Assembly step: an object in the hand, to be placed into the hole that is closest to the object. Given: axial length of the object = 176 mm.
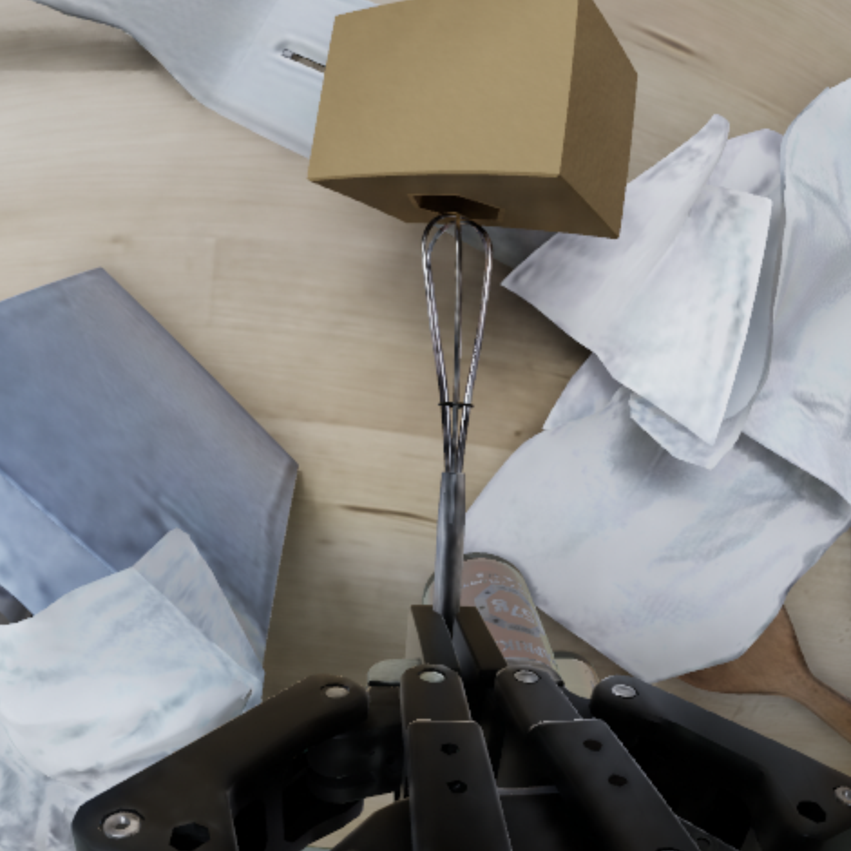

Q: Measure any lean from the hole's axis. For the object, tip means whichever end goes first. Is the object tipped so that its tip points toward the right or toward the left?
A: Its tip points toward the left.
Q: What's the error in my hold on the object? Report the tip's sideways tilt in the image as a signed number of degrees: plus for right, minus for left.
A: -8°
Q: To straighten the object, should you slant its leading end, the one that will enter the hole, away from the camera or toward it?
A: toward
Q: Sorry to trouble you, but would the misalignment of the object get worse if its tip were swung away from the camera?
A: Yes
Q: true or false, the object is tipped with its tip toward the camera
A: false
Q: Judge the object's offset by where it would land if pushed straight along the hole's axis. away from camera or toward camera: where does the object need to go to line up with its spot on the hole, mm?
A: toward camera, 2.8 mm
